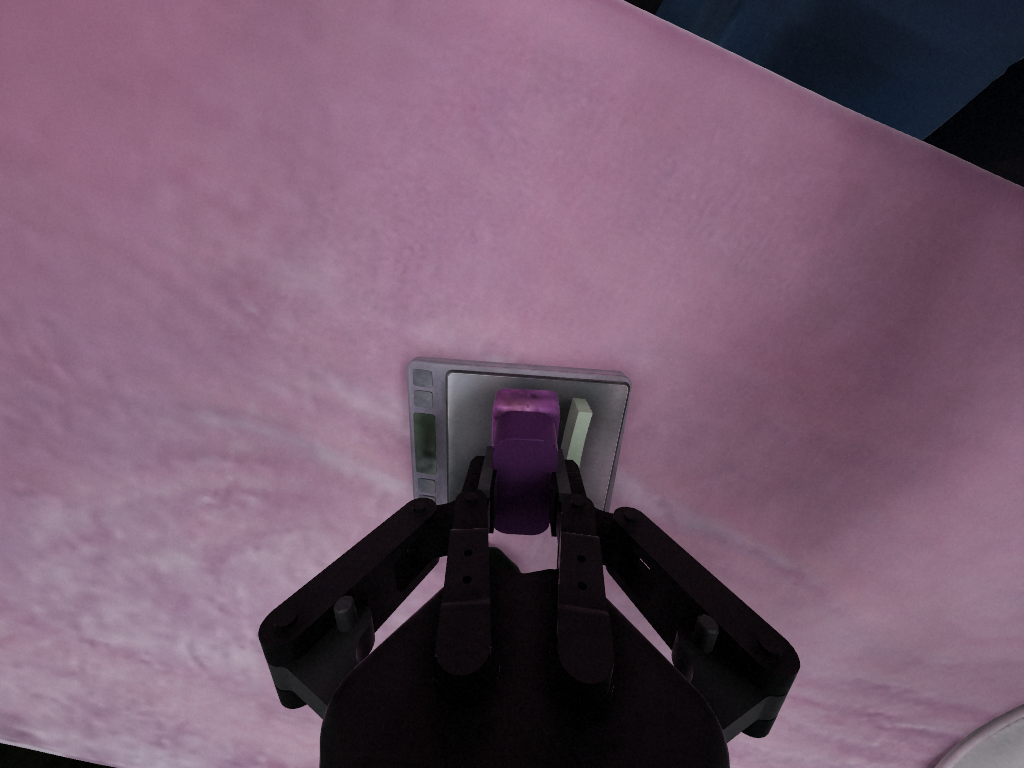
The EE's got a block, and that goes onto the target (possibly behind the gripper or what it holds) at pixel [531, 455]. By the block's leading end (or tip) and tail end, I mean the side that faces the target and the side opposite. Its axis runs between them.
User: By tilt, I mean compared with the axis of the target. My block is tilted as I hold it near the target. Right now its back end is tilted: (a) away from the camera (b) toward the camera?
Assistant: a

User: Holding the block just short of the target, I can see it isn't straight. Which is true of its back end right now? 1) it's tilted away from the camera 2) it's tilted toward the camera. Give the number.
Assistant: 1

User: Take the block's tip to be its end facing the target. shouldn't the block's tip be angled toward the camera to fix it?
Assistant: no

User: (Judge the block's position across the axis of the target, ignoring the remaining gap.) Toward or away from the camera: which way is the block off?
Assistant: Toward the camera

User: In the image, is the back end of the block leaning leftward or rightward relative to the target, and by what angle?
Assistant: Leftward, 2°

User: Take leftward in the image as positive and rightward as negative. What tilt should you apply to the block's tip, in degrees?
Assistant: 2°

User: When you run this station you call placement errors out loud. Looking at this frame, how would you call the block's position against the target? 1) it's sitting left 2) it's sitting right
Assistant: 1
